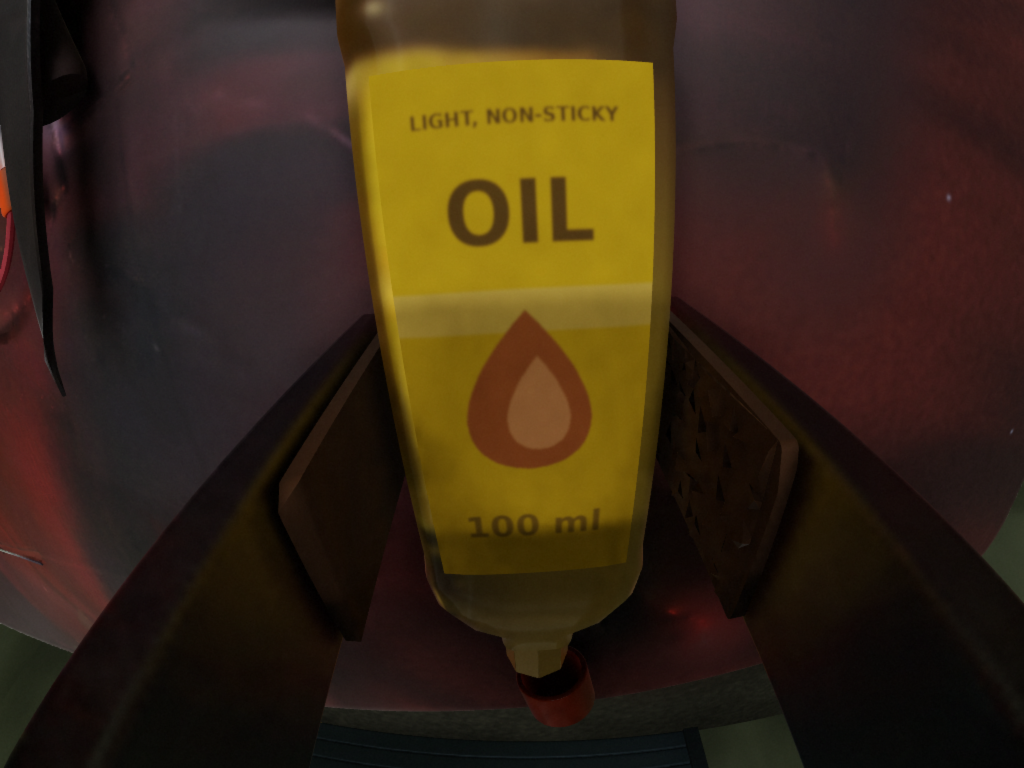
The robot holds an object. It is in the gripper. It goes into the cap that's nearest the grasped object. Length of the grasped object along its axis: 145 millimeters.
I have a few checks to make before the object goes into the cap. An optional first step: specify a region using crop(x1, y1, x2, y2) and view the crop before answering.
crop(410, 478, 700, 768)
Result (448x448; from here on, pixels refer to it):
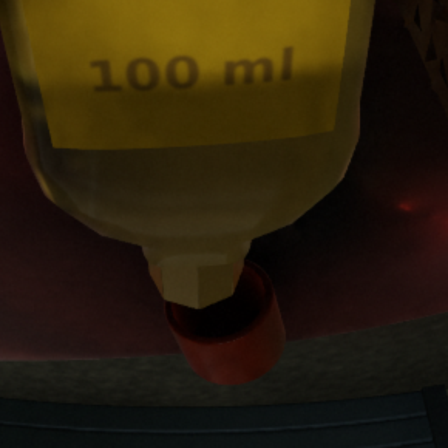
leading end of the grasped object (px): (196, 270)
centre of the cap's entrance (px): (217, 298)
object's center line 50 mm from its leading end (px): (188, 62)
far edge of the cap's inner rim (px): (204, 264)
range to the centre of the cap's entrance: 14.7 cm
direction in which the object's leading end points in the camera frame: [0.05, 0.88, 0.46]
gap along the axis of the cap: 13 mm
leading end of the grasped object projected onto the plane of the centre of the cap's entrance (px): (210, 306)
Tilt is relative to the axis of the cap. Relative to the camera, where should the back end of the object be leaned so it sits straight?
Away from the camera
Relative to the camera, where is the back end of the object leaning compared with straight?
Toward the camera
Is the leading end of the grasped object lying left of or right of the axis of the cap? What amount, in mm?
left, 2 mm
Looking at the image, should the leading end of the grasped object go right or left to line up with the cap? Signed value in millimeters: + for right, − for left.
+2
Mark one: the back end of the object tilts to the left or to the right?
right
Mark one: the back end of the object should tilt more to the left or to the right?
left
